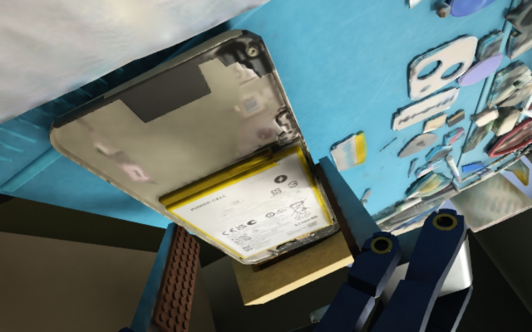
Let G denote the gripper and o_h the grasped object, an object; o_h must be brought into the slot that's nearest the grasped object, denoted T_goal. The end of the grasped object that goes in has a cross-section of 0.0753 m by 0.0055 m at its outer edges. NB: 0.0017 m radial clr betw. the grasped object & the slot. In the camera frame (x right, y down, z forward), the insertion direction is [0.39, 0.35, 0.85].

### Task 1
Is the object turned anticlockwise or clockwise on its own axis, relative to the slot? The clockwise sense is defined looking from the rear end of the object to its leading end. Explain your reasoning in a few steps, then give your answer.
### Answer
Across its leading end, its midline runs from (252, 262) to (334, 230)
Matched to the slot, that would run from (253, 264) to (333, 228)
So it's rolled about 3° clockwise
Answer: Clockwise

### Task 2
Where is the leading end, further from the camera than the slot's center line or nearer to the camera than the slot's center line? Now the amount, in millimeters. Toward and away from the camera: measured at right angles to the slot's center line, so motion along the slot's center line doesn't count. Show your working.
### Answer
Leading end at (292, 246), slot at (296, 248)
Gap along the axis ≈ 8.8 mm
Pushed straight in, it lands at (296, 248)
Its miss has a component of 0.1 px nearer to the camera
Scale that way ≈ 1.26 px/mm
Offset = 0.1 / 1.26 = 0.1 mm
Answer: 0.1 mm nearer

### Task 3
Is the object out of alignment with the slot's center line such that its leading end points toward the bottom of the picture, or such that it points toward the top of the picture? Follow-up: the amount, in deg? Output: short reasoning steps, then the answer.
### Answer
Leading end at (292, 246)
50 mm back along its center line: (271, 222)
If it were straight, that would be at (266, 236)
The difference has a component of 14.9 px toward the top of the picture
At about 1.7 px/mm, that's 14.9 / 1.7 = 8.8 mm
Its rear end leans asin(8.8 / 50) = 10° that way, so its leading end points toward the bottom of the picture
Answer: 10 deg down

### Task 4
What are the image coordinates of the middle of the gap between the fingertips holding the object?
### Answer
(252, 193)

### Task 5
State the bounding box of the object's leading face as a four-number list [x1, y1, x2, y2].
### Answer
[252, 229, 334, 263]

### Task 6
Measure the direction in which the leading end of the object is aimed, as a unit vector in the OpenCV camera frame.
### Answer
[0.33, 0.51, 0.80]

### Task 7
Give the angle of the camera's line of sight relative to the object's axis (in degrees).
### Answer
22
